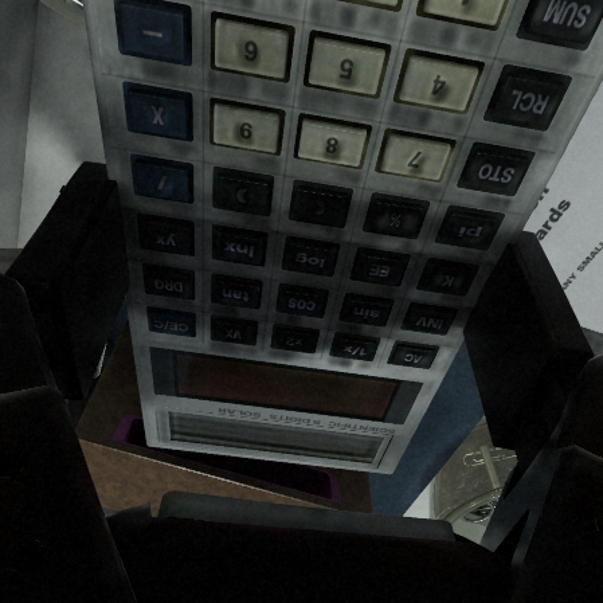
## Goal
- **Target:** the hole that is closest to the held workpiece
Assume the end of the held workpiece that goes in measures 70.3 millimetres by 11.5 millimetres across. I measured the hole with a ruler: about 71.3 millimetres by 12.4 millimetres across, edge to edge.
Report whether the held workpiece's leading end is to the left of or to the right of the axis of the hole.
right
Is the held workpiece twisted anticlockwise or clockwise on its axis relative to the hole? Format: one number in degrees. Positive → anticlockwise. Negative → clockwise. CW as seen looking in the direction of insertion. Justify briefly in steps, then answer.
Across its leading end, its midline runs from [151, 431] to [390, 459]
Matched to the hole, that would run from [151, 429] to [390, 460]
So it's rolled about 1° anticlockwise
=> +1
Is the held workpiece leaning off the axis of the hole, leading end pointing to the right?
yes
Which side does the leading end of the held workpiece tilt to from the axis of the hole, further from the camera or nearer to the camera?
further
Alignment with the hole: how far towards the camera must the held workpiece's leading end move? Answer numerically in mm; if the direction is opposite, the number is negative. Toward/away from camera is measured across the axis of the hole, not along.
-13.5
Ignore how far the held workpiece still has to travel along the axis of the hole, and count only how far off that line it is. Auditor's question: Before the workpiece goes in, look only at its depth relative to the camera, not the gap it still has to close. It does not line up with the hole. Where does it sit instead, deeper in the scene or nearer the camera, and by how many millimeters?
Nearer the camera, 13.5 mm
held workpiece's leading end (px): [273, 445]
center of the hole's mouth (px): [234, 459]
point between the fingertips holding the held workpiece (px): [310, 225]
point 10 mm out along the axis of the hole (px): [243, 438]
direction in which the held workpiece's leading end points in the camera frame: [-0.15, 0.58, 0.80]
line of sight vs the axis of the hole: 47°
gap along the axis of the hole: 23.7 mm
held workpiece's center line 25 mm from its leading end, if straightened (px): [306, 380]
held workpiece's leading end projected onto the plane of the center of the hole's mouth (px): [247, 497]
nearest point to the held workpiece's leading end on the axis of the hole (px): [258, 407]
